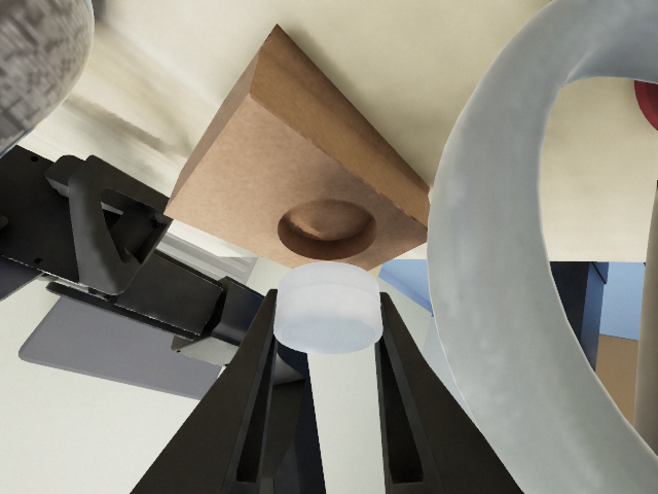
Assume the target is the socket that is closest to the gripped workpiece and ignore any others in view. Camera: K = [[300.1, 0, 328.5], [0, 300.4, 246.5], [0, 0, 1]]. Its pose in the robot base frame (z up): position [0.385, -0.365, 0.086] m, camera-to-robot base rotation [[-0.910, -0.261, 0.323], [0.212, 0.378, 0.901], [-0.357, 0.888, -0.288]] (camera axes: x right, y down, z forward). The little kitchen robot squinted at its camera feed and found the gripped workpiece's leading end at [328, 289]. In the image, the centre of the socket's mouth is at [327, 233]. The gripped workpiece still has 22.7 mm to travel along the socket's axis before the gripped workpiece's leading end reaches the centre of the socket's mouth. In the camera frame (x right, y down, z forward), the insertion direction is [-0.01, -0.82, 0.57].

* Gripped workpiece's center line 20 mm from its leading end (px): [328, 337]
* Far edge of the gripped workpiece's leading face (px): [328, 312]
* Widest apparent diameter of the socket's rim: 100 px
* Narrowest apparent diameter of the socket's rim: 61 px
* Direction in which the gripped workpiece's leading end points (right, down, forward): [0.00, -0.78, 0.62]
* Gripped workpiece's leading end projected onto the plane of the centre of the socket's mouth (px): [328, 244]
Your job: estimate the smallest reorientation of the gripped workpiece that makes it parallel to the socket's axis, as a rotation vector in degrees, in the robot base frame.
[-3, 0, -1]
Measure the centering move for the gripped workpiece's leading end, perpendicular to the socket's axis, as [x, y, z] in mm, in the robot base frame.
[-0.8, -7.8, -2.1]
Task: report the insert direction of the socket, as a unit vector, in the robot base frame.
[0.40, 0.20, -0.89]
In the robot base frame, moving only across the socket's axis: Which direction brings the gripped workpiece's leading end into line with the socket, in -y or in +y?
-y
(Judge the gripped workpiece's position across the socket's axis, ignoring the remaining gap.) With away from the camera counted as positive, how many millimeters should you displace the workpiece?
-8.2 mm
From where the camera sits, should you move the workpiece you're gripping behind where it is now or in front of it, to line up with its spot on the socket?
In front
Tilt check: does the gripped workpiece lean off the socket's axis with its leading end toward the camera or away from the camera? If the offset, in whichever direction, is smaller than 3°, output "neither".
Away
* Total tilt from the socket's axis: 4°
